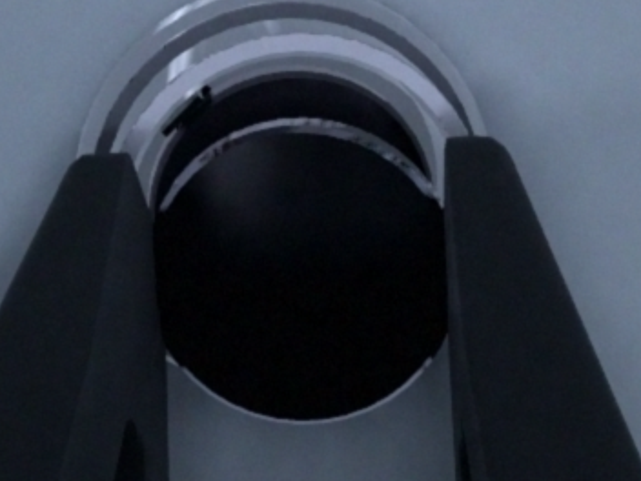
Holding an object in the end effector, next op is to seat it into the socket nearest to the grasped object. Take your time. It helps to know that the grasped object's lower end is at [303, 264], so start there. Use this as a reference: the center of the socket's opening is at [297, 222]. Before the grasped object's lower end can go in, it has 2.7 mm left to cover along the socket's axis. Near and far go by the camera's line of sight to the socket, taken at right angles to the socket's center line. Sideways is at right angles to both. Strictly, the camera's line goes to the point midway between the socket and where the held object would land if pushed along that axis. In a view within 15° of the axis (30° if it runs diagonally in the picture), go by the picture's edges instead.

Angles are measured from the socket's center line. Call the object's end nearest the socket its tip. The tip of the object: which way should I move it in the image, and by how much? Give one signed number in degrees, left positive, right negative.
9°
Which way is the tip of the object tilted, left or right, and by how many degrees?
Right, 9 degrees
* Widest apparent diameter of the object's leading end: 306 px
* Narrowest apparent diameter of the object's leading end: 289 px
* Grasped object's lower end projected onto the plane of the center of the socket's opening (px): [298, 250]
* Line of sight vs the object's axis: 19 degrees
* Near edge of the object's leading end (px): [249, 123]
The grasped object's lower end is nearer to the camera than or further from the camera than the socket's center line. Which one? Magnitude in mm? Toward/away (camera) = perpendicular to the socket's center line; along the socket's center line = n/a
Further, 2 mm
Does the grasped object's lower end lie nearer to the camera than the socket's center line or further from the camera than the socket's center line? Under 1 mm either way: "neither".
Further
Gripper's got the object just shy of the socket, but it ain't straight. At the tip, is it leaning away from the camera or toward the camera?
Away
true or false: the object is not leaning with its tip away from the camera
false
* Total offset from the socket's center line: 2 mm
